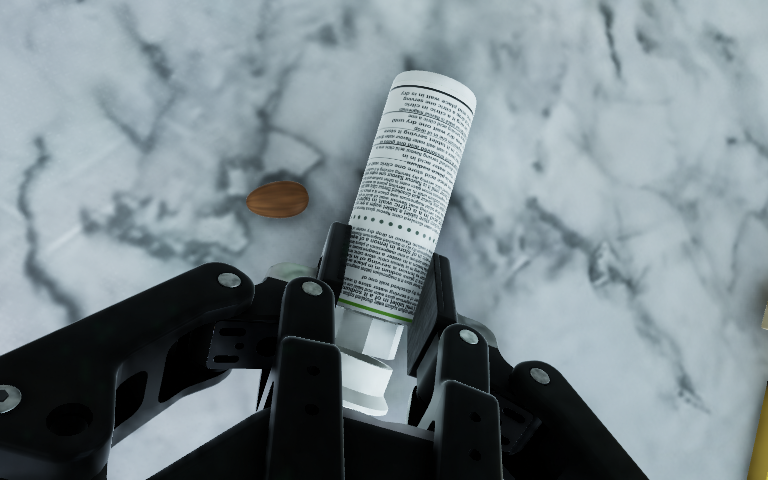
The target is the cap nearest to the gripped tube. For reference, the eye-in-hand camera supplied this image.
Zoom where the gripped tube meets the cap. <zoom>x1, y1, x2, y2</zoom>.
<zoom>230, 110, 570, 450</zoom>
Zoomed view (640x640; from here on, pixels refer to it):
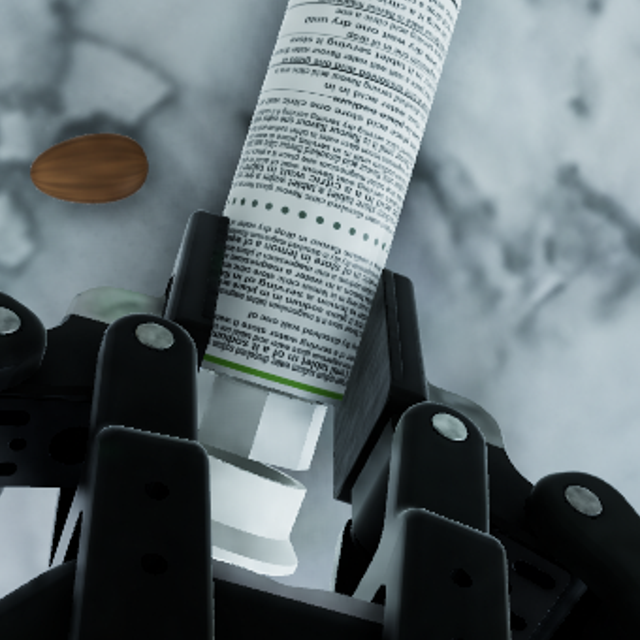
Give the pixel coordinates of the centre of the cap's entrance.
(227, 454)
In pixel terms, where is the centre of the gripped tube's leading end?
(240, 449)
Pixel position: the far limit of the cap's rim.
(230, 448)
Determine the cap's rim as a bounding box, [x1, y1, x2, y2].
[158, 424, 296, 485]
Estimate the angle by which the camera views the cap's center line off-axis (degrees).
84.6
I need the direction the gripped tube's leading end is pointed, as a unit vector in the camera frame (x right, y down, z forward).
[-0.29, 0.95, -0.11]
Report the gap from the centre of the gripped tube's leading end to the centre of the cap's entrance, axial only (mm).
1.6
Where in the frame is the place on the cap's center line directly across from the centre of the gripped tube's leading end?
(230, 445)
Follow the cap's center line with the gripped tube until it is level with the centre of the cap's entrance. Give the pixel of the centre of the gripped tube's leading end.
(237, 458)
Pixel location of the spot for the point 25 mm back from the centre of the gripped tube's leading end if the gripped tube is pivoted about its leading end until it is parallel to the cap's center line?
(299, 311)
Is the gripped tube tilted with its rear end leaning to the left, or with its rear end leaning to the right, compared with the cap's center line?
Left
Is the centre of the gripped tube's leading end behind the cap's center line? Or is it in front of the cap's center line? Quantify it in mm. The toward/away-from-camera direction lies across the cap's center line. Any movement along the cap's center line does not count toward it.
Can't tell exactly from this view: probably between 3.0 mm in front and 11.0 mm behind. I'd look again from closer, or from another side.
